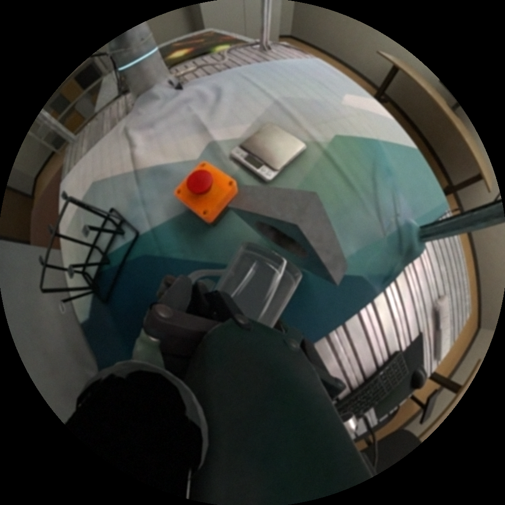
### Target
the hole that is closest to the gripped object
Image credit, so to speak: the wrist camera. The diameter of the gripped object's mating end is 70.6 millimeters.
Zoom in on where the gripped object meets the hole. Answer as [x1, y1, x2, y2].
[190, 150, 360, 320]
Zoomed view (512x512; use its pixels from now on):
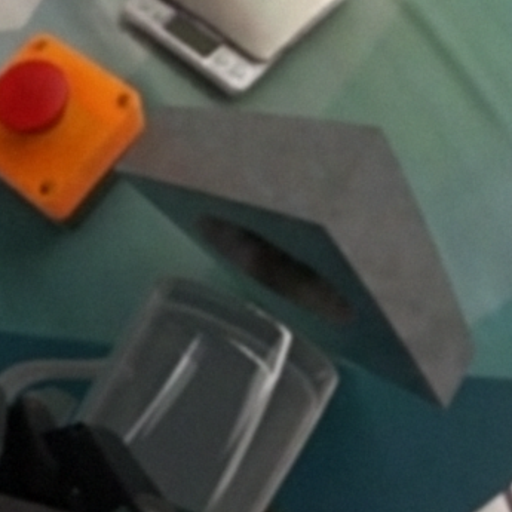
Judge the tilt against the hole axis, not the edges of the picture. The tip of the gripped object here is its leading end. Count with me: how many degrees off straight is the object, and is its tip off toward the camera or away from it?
7.7 degrees, away from the camera.
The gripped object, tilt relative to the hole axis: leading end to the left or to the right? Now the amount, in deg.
2.8 degrees left
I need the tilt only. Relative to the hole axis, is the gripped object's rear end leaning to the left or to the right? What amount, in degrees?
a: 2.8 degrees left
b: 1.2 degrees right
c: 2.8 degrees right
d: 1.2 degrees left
c
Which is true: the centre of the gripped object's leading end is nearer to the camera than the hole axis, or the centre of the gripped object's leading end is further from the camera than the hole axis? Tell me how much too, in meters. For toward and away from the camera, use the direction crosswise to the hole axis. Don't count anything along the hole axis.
Unclear from this view: somewhere between 0.0250 m nearer and 0.0130 m nearer. A closer look or another angle would help.
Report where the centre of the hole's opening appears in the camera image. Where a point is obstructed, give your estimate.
(273, 271)
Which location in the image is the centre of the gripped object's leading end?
(245, 331)
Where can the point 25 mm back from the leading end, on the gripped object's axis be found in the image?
(208, 395)
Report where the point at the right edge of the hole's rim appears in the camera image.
(353, 322)
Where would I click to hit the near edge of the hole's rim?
(285, 249)
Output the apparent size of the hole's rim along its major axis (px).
192
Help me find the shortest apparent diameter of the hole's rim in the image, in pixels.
43
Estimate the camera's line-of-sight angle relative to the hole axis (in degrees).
77.5
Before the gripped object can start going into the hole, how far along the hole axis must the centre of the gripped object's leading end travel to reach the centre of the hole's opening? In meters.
0.0263 m
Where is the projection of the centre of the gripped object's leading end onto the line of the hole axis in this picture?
(235, 330)
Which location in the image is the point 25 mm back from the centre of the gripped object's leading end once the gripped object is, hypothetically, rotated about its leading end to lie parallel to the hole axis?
(205, 394)
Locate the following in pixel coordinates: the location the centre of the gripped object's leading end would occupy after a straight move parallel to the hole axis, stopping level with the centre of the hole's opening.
(285, 267)
